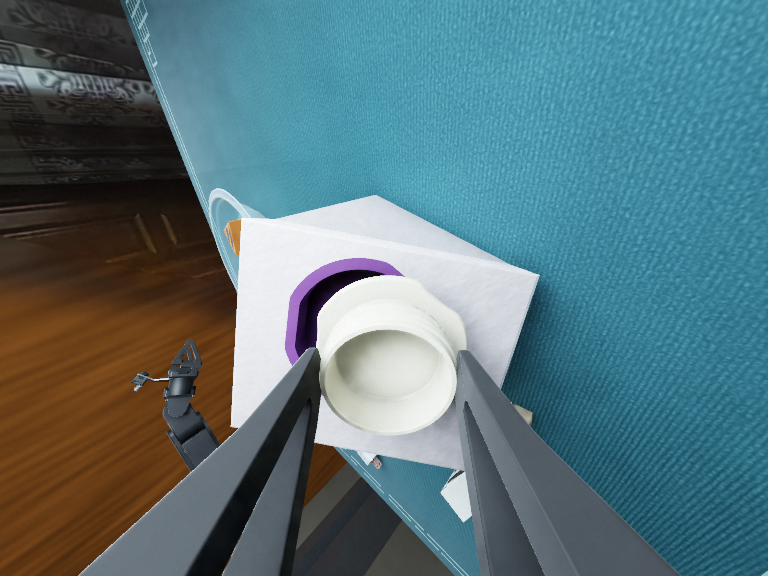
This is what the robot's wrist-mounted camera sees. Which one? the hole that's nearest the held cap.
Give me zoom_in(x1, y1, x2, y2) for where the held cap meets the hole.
zoom_in(240, 210, 540, 510)
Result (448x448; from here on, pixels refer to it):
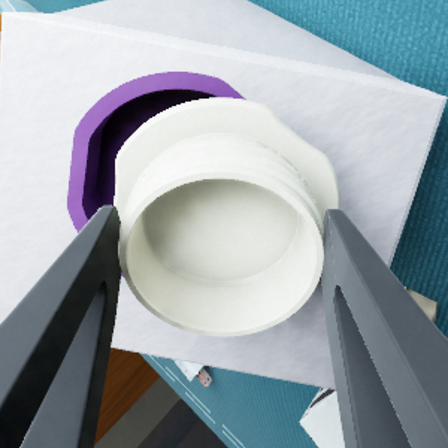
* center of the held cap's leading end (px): [221, 205]
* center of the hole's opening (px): [180, 190]
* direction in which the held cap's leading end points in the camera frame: [0.03, -0.35, 0.94]
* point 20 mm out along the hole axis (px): [171, 221]
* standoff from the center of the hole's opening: 16.0 mm
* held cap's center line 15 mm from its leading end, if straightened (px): [220, 234]
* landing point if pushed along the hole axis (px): [223, 182]
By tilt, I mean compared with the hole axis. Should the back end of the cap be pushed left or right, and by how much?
Left, 2°
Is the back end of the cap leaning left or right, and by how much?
Right, 2°
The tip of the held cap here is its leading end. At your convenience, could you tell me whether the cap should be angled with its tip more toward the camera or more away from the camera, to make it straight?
Away
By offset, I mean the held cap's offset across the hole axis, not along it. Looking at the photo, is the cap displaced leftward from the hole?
No
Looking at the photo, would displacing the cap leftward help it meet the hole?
Yes
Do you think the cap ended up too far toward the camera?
Yes
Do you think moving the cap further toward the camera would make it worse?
Yes
